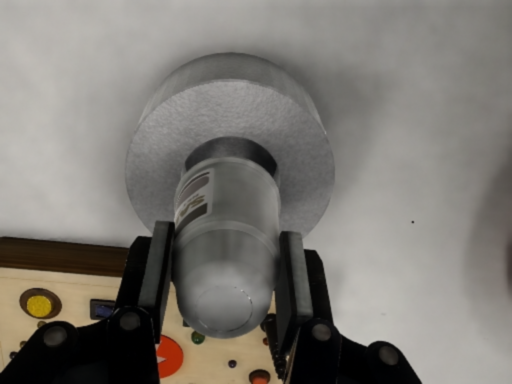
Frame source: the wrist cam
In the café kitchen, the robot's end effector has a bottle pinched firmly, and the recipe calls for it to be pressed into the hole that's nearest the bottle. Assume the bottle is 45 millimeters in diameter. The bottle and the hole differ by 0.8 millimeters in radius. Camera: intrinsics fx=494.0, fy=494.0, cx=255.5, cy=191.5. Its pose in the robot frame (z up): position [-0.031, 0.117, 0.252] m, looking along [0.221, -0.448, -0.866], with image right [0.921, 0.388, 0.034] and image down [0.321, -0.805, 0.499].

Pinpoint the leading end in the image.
(227, 204)
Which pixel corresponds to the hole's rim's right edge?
(280, 183)
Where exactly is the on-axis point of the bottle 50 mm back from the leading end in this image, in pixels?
(227, 271)
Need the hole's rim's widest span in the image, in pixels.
100 px
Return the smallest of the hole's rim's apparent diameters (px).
87 px
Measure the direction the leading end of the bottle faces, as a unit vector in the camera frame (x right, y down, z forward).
[-0.05, -0.42, 0.90]
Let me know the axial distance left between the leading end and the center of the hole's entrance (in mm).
24 mm
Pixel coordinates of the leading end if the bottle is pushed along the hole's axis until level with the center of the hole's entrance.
(228, 178)
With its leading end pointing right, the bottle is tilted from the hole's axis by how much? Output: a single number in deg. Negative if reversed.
-1
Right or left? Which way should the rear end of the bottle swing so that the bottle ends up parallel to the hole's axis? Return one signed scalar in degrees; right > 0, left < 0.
-1
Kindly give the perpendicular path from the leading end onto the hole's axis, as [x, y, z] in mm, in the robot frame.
[1.8, -1.6, 0.0]
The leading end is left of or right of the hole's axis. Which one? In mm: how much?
Left, 1 mm
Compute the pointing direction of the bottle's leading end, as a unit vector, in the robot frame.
[0.02, -0.08, -1.00]
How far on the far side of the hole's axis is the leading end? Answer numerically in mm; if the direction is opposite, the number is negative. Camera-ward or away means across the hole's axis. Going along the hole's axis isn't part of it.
-2
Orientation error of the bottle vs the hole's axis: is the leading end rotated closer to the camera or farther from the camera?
Farther
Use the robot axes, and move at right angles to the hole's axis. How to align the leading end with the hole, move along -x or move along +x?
+x
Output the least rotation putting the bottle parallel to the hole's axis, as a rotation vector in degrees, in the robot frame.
[5, 1, 0]
